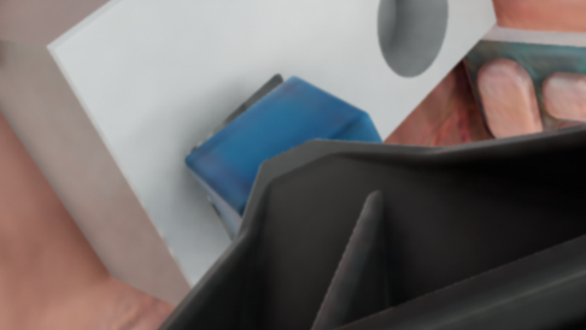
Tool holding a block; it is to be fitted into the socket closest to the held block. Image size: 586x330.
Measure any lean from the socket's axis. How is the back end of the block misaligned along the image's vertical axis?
Tilted down
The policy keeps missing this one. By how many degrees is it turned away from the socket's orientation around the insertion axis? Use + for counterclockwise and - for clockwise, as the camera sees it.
6°
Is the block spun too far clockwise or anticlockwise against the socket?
anticlockwise
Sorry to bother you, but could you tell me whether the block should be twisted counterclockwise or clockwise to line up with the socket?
Clockwise
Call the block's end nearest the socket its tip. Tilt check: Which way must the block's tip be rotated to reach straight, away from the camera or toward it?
The tip must be rotated 15° toward the camera.
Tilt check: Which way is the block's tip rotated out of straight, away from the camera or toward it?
The tip is rotated 15° away from the camera.
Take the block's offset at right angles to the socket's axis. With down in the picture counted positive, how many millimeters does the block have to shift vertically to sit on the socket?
0.6 mm
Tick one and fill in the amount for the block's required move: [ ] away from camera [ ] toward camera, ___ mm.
Away from camera, 2.7 mm
